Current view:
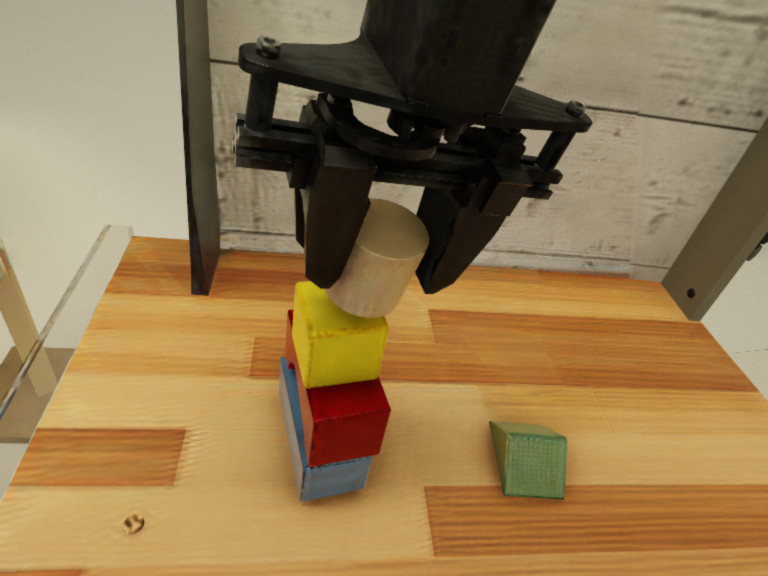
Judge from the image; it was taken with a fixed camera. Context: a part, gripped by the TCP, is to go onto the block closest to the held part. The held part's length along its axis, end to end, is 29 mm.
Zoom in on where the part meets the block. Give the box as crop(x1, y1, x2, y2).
crop(240, 190, 460, 410)
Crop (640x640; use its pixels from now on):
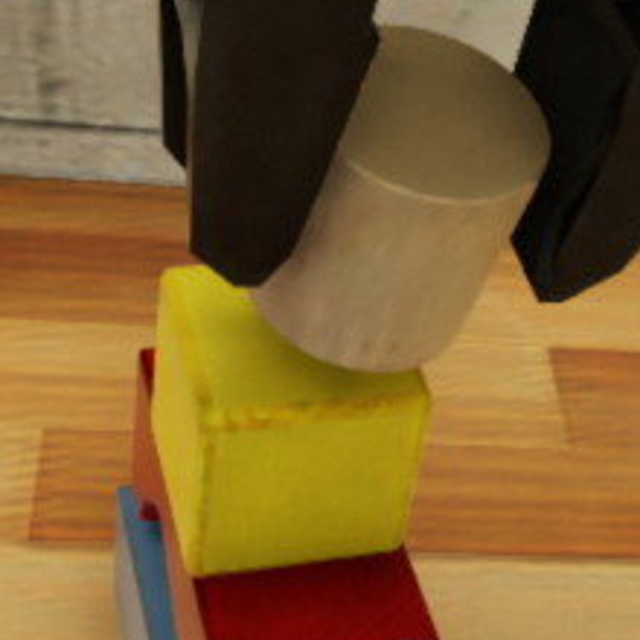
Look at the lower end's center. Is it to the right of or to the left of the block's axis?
right
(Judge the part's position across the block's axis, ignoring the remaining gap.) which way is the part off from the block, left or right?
right
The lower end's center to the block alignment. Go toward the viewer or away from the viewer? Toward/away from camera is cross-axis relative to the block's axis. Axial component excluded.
toward
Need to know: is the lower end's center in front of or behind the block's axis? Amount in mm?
1.7 mm behind
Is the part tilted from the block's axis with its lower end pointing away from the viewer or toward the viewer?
away
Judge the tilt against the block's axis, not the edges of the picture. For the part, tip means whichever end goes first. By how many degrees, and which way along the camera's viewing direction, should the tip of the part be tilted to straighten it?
5° toward the camera
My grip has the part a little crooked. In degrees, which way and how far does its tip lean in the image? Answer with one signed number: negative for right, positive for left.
10°
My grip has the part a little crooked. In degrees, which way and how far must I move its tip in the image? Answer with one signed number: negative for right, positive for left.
-10°
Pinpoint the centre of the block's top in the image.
(293, 327)
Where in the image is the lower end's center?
(354, 282)
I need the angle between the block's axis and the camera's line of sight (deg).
48
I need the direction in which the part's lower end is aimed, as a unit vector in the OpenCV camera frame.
[-0.31, 0.66, 0.68]
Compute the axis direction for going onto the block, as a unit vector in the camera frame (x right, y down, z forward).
[-0.15, 0.76, 0.64]
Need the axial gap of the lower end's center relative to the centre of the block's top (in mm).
7.3
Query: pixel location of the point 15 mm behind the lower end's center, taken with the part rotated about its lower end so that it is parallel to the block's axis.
(369, 185)
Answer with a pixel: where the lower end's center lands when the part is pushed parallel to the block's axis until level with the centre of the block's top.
(347, 326)
